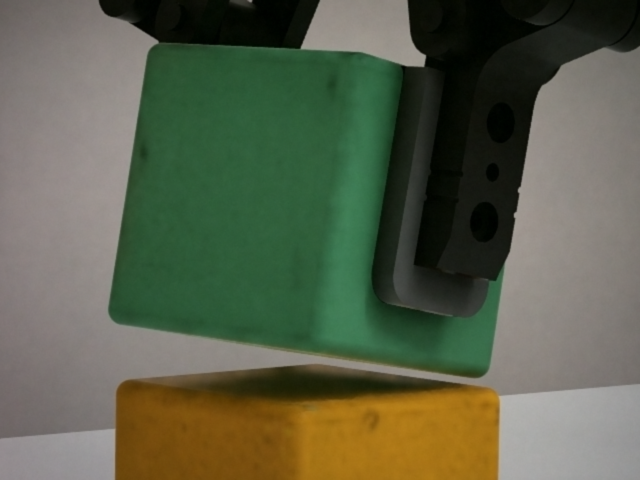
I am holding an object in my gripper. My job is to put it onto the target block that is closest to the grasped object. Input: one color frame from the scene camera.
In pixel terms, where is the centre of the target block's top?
(307, 383)
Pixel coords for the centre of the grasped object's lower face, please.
(298, 352)
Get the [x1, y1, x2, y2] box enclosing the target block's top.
[112, 361, 503, 408]
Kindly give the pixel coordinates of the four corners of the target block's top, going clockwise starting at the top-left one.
(112, 378), (317, 361), (503, 387), (296, 408)
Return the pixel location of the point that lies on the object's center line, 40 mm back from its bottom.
(333, 116)
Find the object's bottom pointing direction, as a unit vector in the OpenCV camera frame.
[-0.15, 0.99, -0.05]
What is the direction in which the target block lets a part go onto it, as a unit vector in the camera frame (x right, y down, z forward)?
[-0.02, 1.00, 0.06]
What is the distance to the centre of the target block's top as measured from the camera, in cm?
43.6 cm
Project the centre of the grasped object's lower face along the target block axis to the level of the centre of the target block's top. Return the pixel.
(297, 383)
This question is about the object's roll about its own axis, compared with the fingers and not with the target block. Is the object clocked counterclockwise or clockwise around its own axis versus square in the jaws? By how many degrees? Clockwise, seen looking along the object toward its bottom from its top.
Counterclockwise, 7 deg
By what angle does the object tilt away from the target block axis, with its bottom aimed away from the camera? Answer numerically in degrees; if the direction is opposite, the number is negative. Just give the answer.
-7
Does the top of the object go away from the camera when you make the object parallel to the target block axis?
No
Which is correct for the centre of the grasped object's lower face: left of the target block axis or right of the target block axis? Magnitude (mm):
Left, 1.7 mm
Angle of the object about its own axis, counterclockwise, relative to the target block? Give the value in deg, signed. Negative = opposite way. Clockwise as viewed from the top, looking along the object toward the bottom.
8
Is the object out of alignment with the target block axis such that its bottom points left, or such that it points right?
Left
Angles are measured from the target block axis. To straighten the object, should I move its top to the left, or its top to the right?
Top to the left
